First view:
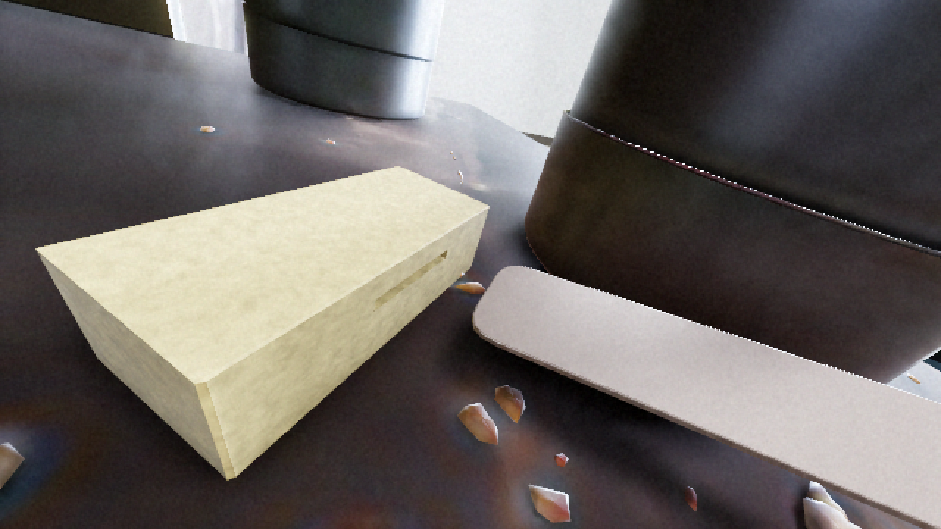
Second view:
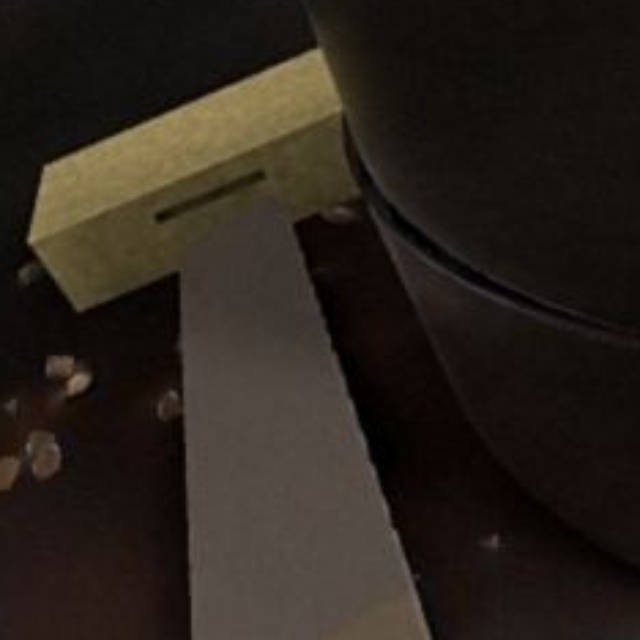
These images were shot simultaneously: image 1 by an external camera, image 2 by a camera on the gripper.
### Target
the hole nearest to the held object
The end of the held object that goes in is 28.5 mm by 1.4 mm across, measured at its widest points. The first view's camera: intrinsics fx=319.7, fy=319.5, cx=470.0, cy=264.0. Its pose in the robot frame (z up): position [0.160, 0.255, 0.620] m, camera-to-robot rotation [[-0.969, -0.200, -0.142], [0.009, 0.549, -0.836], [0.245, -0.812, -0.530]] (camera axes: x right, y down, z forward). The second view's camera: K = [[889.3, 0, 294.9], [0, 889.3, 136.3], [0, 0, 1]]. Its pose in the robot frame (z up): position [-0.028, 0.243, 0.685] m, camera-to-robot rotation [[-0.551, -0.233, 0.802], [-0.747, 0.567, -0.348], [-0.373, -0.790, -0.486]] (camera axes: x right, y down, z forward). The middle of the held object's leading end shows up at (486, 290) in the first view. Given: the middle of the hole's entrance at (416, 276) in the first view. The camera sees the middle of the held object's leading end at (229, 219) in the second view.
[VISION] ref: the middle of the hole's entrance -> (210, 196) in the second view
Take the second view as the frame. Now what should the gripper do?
Swing the held object's rear end 7° farther from the camera, pivoting on its leading end. Turn it 8° clockwise, as seen from its rear end. Shift the held object 4.0 mm left and 3.8 mm farther from the camera. Then guide it straight in.
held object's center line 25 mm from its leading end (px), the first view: (588, 328)
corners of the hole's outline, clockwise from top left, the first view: (375, 300), (447, 249), (445, 258), (374, 311)
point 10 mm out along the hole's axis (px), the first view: (449, 294)
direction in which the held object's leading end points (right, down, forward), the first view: [-0.91, -0.32, 0.28]
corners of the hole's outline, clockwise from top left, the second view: (153, 214), (262, 168), (267, 178), (158, 224)
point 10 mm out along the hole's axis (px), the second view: (212, 218)
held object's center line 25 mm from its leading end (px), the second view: (238, 272)
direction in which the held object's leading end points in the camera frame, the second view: [-0.15, -0.36, 0.92]
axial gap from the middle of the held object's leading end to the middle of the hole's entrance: 17.2 mm
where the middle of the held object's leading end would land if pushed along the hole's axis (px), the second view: (224, 181)
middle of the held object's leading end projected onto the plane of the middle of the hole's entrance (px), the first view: (428, 260)
